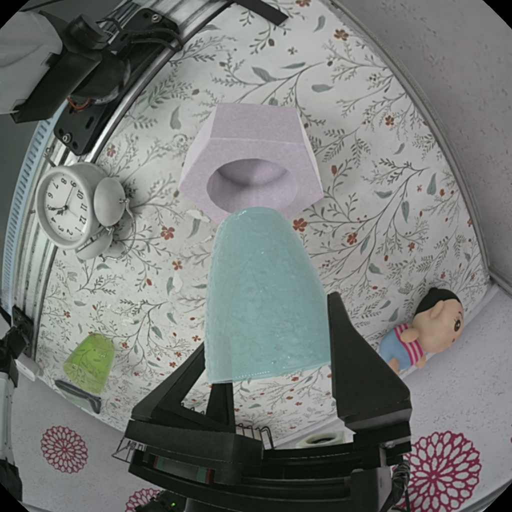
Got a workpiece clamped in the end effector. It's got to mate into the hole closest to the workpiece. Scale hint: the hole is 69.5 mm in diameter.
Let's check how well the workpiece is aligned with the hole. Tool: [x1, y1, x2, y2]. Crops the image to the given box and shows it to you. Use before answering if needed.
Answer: [190, 150, 500, 460]
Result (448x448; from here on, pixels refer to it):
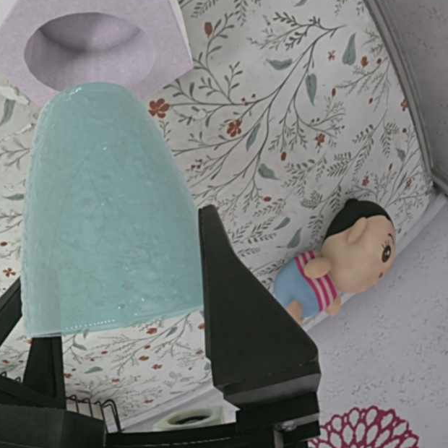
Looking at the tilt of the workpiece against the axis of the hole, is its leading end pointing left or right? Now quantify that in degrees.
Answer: 8° left
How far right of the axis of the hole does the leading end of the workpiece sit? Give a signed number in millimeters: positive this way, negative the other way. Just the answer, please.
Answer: 0.9
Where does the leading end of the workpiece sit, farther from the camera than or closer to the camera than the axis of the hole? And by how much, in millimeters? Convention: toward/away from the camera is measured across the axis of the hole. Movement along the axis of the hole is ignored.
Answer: 6.4 mm farther
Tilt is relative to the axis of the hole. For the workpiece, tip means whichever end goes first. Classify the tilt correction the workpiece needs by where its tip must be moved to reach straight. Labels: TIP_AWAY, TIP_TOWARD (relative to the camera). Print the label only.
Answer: TIP_TOWARD
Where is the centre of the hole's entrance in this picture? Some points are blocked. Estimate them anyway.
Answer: (89, 60)
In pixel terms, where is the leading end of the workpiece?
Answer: (90, 116)
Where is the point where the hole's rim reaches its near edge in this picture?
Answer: (89, 11)
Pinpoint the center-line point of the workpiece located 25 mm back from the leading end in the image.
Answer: (98, 159)
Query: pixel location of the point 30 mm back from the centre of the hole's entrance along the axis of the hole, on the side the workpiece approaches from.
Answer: (89, 107)
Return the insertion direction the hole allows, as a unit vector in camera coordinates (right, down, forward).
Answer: [0.00, -0.91, 0.41]
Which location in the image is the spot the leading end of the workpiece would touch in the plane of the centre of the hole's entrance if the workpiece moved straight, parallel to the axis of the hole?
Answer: (91, 67)
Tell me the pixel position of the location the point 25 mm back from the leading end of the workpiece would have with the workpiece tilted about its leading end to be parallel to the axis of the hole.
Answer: (90, 162)
